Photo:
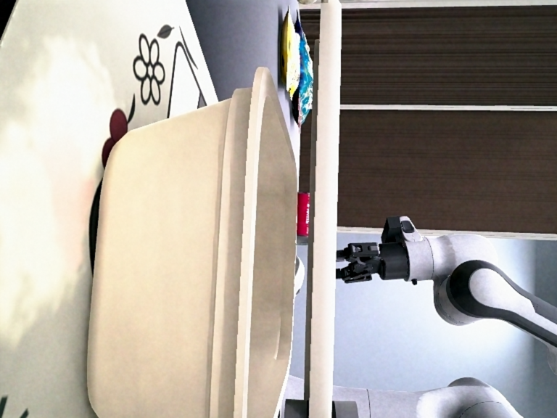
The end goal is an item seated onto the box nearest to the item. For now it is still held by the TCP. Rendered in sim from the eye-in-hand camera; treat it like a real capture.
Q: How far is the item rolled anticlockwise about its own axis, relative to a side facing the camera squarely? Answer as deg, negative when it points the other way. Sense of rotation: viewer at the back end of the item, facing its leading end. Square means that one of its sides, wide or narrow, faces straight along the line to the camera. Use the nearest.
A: -2
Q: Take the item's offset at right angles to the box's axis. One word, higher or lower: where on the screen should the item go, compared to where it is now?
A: lower
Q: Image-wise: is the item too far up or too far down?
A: Too far up
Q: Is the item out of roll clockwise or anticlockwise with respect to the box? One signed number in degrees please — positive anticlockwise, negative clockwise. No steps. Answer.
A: 2
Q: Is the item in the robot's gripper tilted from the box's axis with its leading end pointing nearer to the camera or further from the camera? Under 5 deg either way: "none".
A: none
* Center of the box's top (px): (283, 270)
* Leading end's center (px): (314, 228)
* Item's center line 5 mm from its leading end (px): (325, 228)
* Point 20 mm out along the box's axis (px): (329, 273)
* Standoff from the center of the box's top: 12.8 mm
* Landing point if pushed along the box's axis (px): (284, 227)
